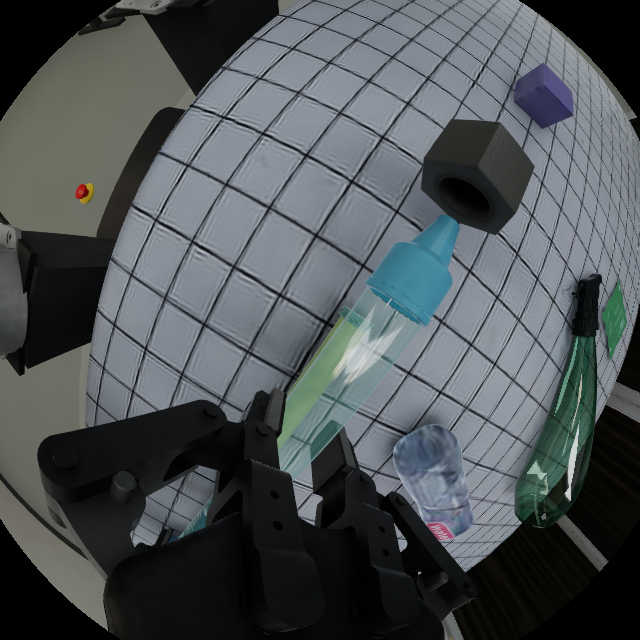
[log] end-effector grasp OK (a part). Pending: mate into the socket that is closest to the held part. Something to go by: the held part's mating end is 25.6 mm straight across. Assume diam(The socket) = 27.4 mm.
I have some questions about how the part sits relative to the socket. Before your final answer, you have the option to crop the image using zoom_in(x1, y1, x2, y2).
zoom_in(330, 120, 560, 350)
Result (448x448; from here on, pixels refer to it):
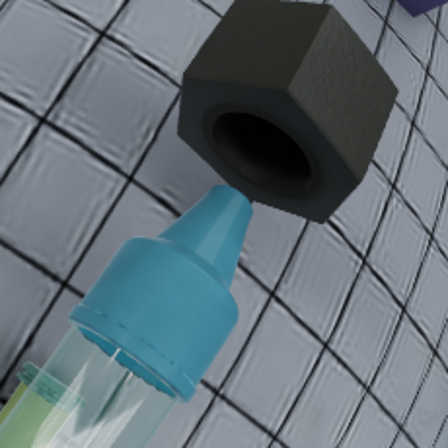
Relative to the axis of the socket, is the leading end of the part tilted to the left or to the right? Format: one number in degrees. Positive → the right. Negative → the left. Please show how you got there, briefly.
Leading end at (233, 198)
50 mm back along its center line: (120, 369)
If it were straight, that would be at (123, 371)
The difference has a component of 2.9 px to the left
At about 4.49 px/mm, that's 2.9 / 4.49 = 0.6 mm
Its back end leans asin(0.6 / 50) = 1° that way, so its leading end points to the right
Answer: 1
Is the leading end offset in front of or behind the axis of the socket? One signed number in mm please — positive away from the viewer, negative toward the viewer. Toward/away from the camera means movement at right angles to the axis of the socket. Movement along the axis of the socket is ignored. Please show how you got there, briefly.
Leading end at (233, 198), socket at (260, 153)
Gap along the axis ≈ 14.4 mm
Pushed straight in, it lands at (258, 156)
Its miss has a component of 4.0 px away from the viewer
Scale that way ≈ 2.08 px/mm
Offset = 4.0 / 2.08 = 1.9 mm
Answer: 1.9
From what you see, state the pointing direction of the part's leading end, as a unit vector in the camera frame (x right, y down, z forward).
[0.57, -0.81, -0.12]
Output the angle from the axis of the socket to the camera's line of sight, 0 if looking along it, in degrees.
57
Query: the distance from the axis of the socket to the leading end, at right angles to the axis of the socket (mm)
1.9
